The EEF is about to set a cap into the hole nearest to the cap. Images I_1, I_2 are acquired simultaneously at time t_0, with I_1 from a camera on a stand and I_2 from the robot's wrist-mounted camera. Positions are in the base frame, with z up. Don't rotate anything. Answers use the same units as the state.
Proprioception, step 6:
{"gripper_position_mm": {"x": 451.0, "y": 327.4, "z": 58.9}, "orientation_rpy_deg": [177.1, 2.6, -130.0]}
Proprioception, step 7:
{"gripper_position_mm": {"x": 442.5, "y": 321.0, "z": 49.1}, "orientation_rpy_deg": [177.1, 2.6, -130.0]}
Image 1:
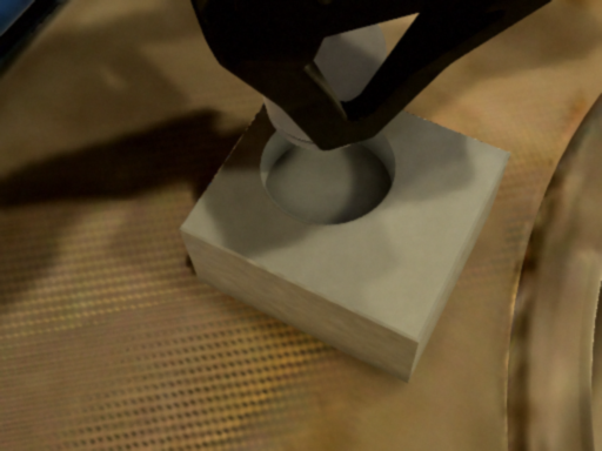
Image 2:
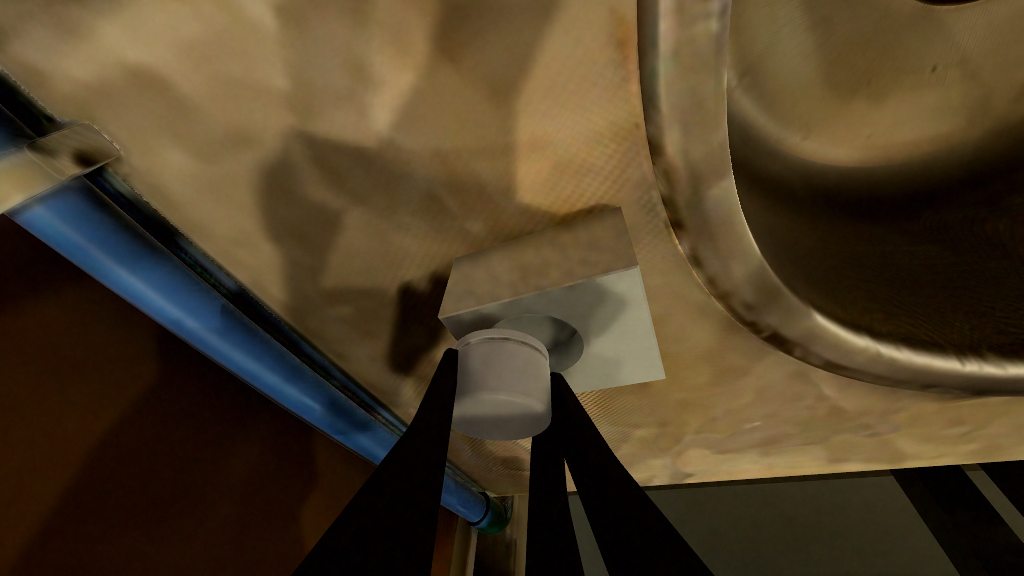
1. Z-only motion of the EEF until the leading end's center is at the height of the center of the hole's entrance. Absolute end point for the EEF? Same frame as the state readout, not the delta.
{"x": 442.5, "y": 321.0, "z": 38.5}
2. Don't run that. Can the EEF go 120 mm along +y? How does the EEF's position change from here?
{"x": 0.0, "y": 120.0, "z": 0.0}
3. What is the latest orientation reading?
[177.1, 2.6, -130.0]
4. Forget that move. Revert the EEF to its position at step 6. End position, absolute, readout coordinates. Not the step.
{"x": 451.0, "y": 327.4, "z": 58.9}
